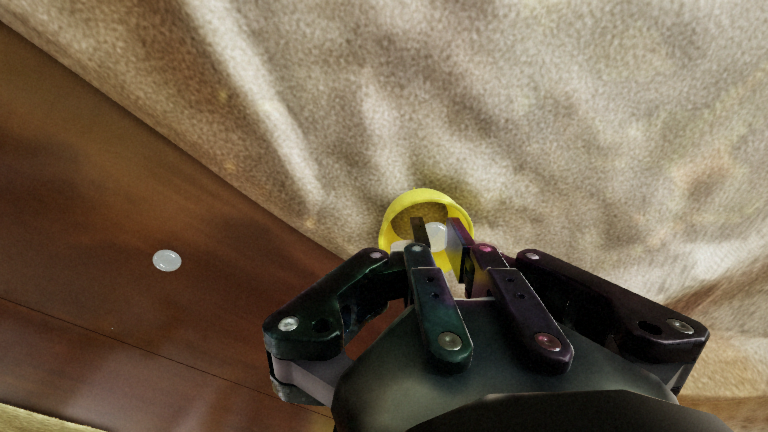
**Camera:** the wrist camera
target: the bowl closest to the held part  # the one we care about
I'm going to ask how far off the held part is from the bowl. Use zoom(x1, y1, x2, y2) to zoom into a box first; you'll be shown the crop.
zoom(320, 110, 530, 320)
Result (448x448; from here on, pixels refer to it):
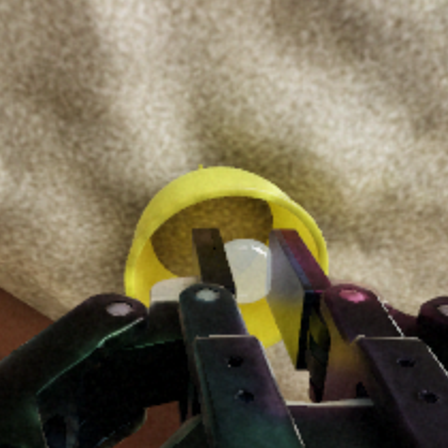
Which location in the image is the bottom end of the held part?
(240,266)
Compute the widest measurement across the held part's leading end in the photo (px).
65
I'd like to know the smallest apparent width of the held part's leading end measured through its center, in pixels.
57
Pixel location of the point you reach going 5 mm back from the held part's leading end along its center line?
(244,273)
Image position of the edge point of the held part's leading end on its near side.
(231,238)
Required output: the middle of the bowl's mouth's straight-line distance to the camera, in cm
18.4 cm
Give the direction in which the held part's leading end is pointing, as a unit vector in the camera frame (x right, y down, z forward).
[-0.01, -0.36, 0.93]
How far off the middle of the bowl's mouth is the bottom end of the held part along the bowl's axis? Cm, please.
0.2 cm
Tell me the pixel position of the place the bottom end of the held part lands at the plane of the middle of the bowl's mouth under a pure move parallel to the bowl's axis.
(239,261)
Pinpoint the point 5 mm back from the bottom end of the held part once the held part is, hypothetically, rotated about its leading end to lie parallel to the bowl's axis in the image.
(244,276)
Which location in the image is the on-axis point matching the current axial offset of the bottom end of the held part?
(228,285)
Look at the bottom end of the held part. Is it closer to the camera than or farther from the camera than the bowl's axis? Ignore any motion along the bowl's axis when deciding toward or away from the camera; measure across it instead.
closer
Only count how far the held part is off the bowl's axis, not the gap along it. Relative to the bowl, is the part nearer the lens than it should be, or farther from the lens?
Nearer
